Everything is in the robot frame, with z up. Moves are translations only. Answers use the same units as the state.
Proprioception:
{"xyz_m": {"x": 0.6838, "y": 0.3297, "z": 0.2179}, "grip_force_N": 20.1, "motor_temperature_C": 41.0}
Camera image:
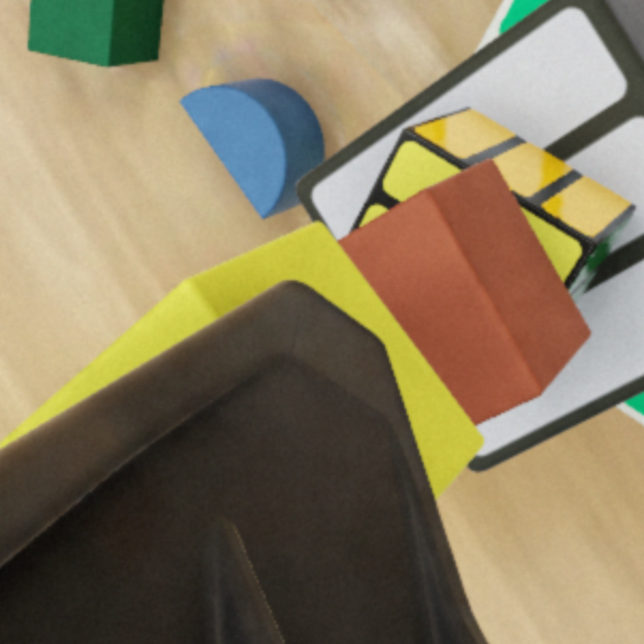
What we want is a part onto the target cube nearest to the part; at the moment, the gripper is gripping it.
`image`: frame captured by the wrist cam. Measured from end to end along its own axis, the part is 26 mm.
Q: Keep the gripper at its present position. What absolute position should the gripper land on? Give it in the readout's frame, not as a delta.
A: {"x": 0.6838, "y": 0.3297, "z": 0.2179}

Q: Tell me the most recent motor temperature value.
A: 41.0 C

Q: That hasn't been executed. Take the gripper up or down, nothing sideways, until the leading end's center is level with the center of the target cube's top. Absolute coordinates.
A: {"x": 0.6838, "y": 0.3297, "z": 0.1955}
